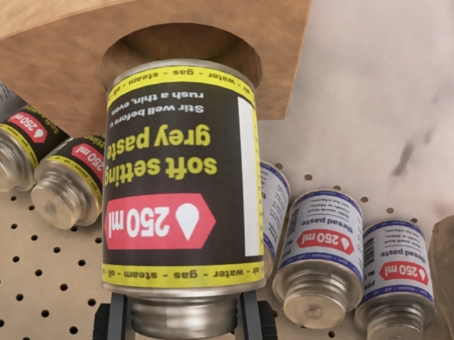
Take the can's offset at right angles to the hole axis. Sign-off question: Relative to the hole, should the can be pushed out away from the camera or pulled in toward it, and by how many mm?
In toward the camera, 9.0 mm
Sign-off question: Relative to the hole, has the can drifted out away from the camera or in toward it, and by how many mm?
Out away from the camera, 9.0 mm
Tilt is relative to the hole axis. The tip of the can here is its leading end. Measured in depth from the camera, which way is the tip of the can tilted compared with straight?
Toward the camera
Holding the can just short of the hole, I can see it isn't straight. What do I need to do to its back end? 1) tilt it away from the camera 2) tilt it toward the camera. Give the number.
2
